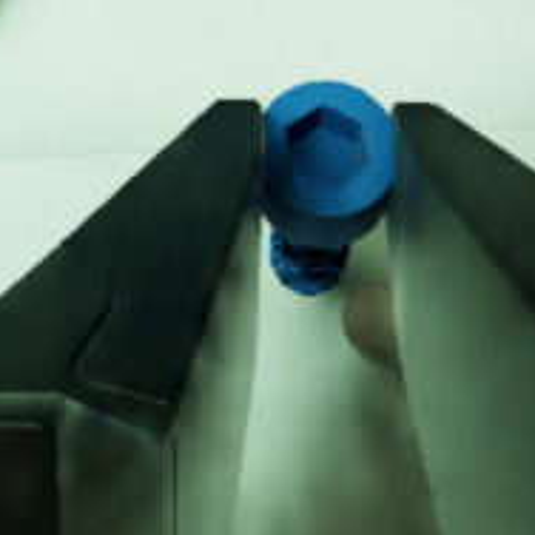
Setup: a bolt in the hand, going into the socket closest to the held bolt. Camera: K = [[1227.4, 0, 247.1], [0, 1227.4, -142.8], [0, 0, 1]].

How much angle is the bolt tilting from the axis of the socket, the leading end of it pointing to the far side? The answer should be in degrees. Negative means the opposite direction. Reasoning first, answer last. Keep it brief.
Leading end at [307, 256]
20 mm back along its center line: [320, 182]
If it were straight, that would be at [325, 144]
The difference has a component of 35.7 px to the near side
At about 9.2 px/mm, that's 35.7 / 9.2 = 3.9 mm
Its back end leans asin(3.9 / 20) = 11° that way, so its leading end points to the far side
So: 11

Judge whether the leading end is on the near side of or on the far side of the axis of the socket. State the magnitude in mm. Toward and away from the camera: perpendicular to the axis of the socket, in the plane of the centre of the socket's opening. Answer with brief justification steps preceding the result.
Leading end at [307, 256], socket at [386, 320]
Gap along the axis ≈ 4.3 mm
Pushed straight in, it lands at [304, 277]
Its miss has a component of 21.0 px to the far side
Scale that way ≈ 8.77 px/mm
Offset = 21.0 / 8.77 = 2.4 mm
So: 2.4 mm to the far side
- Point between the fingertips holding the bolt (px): [309, 157]
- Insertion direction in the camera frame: [-0.05, 0.74, 0.67]
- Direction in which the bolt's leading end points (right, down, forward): [-0.02, 0.60, 0.80]
